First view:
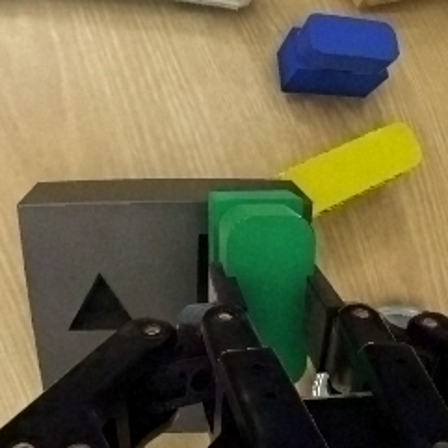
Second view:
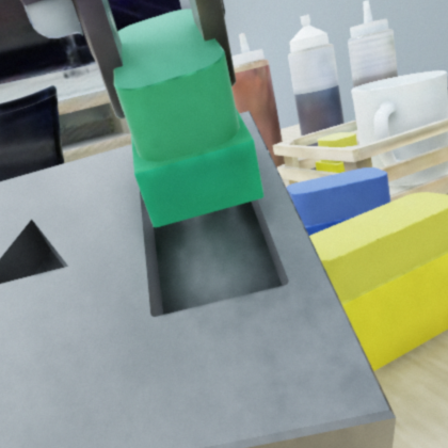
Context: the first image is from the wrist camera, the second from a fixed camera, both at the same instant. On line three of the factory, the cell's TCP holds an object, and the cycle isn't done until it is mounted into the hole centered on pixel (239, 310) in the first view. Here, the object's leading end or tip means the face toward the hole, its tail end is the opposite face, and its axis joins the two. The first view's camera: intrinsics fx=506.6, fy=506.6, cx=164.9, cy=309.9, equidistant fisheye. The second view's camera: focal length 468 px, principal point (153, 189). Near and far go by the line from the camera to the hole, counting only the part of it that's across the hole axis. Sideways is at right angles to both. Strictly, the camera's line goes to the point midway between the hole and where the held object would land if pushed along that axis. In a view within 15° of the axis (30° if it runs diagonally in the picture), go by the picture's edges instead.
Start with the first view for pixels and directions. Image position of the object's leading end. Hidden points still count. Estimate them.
(249, 271)
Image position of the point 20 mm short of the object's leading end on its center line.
(258, 288)
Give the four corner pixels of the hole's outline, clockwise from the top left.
(198, 233), (288, 234), (272, 375), (194, 377)
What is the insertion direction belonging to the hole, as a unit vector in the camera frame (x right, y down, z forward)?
[-0.01, -0.47, 0.88]
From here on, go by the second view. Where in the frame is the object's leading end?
(191, 157)
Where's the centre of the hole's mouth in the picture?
(198, 211)
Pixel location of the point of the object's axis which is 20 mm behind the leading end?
(176, 102)
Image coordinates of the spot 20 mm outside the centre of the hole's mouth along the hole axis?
(183, 160)
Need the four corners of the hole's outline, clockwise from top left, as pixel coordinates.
(136, 162), (232, 135), (290, 284), (150, 317)
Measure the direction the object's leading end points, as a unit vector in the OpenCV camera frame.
[0.27, 0.79, 0.54]
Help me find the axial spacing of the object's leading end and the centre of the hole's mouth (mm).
5.6
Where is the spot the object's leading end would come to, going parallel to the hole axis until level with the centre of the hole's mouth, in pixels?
(195, 169)
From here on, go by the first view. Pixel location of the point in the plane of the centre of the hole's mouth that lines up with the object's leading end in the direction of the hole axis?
(247, 265)
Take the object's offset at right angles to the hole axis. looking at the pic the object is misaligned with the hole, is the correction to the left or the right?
to the left
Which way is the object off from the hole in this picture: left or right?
right
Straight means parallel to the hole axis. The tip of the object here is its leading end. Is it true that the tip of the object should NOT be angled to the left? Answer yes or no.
yes
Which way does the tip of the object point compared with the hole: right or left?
Left
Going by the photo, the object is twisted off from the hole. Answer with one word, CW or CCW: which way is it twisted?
CCW
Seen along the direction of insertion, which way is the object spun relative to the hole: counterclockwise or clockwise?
It's spun counterclockwise.
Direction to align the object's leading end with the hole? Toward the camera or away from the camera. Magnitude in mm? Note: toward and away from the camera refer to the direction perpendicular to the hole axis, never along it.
18.0 mm away
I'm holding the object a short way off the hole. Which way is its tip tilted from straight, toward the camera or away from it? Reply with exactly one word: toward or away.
away
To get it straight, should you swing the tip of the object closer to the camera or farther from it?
closer
